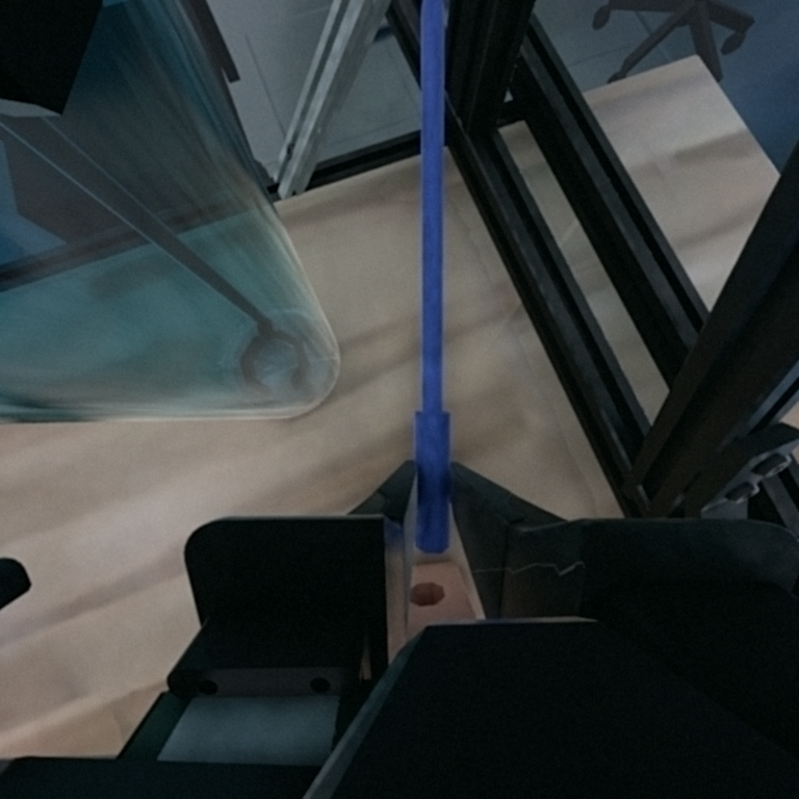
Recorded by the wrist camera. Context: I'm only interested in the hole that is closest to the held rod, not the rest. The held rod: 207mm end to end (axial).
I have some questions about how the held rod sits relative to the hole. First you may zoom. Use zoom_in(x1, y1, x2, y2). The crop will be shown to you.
zoom_in(310, 380, 570, 640)
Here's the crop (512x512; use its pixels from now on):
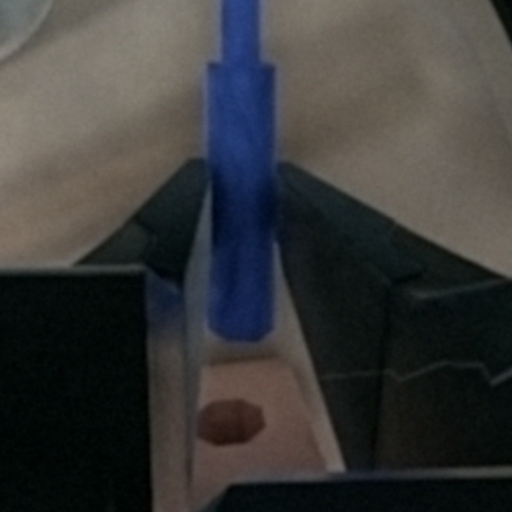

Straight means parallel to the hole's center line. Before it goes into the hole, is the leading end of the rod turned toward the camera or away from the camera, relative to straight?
away

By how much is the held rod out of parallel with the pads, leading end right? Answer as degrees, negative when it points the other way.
-1

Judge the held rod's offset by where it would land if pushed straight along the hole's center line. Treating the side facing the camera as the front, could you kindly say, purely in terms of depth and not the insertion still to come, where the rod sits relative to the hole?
In front of it

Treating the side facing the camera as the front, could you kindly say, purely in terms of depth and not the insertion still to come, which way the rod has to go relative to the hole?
Toward the back

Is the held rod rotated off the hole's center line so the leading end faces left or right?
Left

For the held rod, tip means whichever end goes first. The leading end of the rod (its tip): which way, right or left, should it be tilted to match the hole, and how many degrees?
Right, 7°
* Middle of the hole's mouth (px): [228, 420]
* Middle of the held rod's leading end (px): [239, 321]
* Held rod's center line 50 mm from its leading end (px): [239, 87]
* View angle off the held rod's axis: 57°
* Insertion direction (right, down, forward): [0.11, 0.98, -0.14]
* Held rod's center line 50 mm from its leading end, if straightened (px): [210, 86]
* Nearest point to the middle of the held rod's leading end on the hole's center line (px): [216, 315]
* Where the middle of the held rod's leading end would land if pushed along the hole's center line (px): [252, 430]
